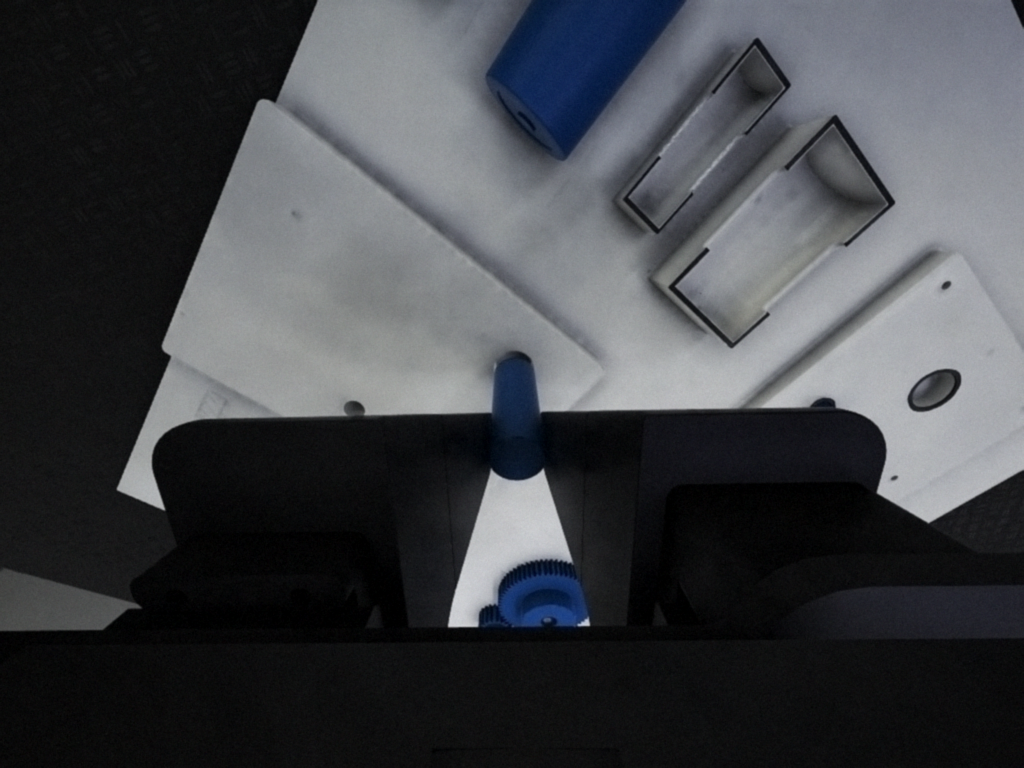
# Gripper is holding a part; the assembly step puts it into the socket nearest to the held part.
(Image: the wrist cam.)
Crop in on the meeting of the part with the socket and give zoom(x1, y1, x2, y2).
zoom(420, 280, 630, 490)
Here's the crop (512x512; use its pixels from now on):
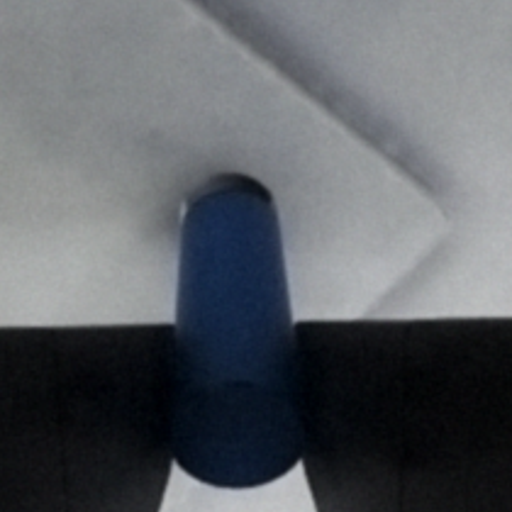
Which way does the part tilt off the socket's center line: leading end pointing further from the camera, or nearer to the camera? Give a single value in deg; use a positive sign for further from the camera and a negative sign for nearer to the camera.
-4
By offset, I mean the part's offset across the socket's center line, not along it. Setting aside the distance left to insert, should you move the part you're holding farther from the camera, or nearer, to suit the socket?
Farther
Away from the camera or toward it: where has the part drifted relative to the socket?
Toward it
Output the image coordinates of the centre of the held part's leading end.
[230, 232]
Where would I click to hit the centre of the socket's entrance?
[229, 219]
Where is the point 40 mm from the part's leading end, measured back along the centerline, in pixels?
[235, 391]
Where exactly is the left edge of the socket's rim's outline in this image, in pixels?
[180, 221]
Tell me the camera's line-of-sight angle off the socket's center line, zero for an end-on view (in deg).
24 deg
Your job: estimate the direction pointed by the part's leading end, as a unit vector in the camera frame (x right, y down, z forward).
[-0.01, -0.50, 0.87]
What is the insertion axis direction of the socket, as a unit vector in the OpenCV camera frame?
[-0.02, -0.44, 0.90]
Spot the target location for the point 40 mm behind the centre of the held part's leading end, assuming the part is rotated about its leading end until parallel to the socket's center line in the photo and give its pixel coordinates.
[238, 373]
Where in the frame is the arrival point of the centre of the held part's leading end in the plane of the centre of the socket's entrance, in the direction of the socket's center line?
[229, 206]
